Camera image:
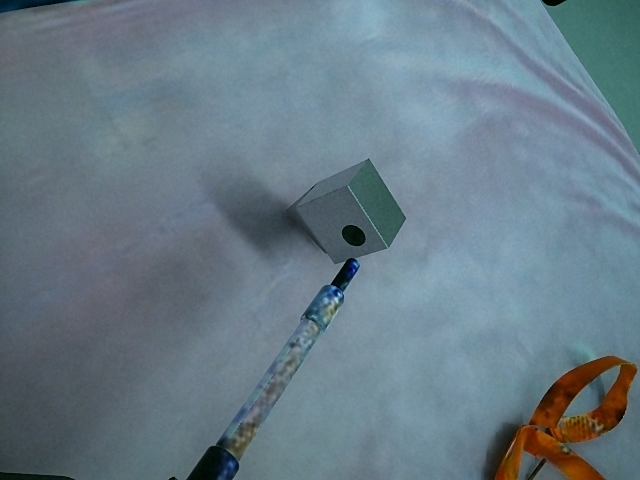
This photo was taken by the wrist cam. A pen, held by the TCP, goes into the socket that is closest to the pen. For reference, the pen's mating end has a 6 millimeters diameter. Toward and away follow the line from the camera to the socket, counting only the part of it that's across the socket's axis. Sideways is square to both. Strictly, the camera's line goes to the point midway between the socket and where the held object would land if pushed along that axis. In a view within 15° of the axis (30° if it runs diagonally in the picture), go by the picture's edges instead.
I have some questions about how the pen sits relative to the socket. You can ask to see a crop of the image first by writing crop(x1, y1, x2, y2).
crop(310, 210, 420, 320)
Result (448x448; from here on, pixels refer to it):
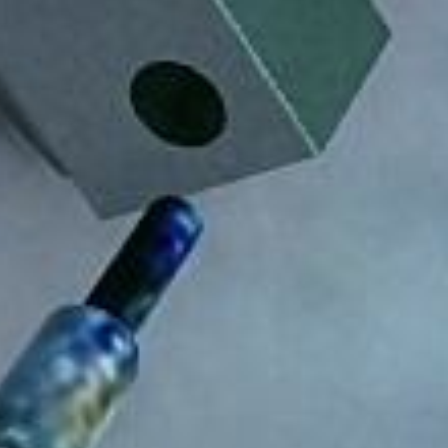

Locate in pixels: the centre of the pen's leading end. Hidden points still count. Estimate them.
[179, 214]

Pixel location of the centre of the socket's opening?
[177, 105]

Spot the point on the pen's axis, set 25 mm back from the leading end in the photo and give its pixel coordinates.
[68, 381]

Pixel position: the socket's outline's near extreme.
[199, 72]

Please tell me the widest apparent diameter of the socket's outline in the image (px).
105 px

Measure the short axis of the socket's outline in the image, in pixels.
77 px

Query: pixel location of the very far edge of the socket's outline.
[157, 136]

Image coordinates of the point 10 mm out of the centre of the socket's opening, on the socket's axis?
[139, 159]

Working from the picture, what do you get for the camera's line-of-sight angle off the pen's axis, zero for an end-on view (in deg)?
47.3°

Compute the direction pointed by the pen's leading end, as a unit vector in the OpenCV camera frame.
[0.45, -0.58, 0.68]

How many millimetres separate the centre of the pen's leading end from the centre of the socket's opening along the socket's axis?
14.6 mm

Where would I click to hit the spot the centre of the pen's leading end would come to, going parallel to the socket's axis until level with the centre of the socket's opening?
[233, 131]

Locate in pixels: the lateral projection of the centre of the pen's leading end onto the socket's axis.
[121, 186]

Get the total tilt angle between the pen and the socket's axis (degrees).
1.9°
